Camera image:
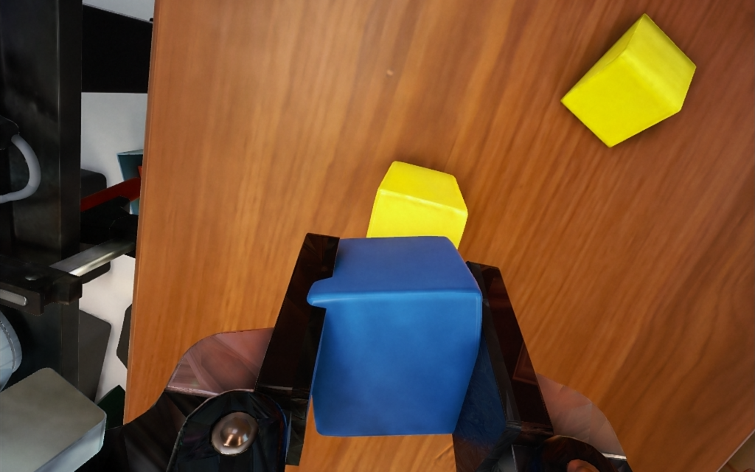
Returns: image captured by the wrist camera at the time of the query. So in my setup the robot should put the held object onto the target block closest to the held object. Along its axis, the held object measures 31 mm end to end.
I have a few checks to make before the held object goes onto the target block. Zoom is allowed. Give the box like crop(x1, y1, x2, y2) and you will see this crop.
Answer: crop(250, 150, 510, 410)
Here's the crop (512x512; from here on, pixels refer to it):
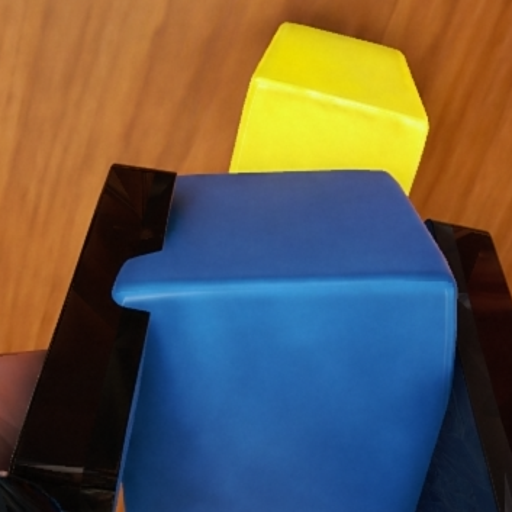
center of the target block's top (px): [317, 184]
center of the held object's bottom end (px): [271, 280]
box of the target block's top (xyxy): [211, 75, 434, 285]
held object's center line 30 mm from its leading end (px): [283, 431]
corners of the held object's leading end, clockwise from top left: [146, 170], [393, 165], [384, 379], [160, 384]
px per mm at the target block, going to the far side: 5.8
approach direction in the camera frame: [0.12, -0.33, 0.94]
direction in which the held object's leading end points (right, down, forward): [-0.01, -0.31, 0.95]
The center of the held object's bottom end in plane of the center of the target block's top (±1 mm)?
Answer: no
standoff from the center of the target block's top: 27 mm
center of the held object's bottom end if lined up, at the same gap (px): [309, 261]
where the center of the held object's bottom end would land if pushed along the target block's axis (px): [287, 200]
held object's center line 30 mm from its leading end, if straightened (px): [239, 436]
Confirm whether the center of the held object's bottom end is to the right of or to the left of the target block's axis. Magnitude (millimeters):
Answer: left, 4 mm
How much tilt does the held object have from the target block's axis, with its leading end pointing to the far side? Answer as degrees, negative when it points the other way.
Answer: +2
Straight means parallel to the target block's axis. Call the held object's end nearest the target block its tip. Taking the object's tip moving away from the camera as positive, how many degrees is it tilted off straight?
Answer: 2°
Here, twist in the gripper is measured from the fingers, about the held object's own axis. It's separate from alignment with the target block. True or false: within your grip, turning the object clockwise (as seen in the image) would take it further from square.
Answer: False
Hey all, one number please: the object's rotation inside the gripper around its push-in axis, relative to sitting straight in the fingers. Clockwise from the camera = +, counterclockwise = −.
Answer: -13°
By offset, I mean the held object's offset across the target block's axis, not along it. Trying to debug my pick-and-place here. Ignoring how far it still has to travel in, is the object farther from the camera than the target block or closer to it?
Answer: Farther
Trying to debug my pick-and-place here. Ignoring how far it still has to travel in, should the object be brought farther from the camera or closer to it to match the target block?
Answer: Closer
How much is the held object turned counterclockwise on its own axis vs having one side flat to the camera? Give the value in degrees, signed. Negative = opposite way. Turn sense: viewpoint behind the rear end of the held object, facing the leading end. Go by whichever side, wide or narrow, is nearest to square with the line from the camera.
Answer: -4
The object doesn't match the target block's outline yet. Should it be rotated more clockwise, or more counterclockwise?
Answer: It should be rotated more clockwise.
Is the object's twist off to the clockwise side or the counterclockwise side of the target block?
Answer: counterclockwise
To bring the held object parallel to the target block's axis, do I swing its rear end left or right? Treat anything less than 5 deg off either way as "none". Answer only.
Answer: left
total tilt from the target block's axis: 8 deg
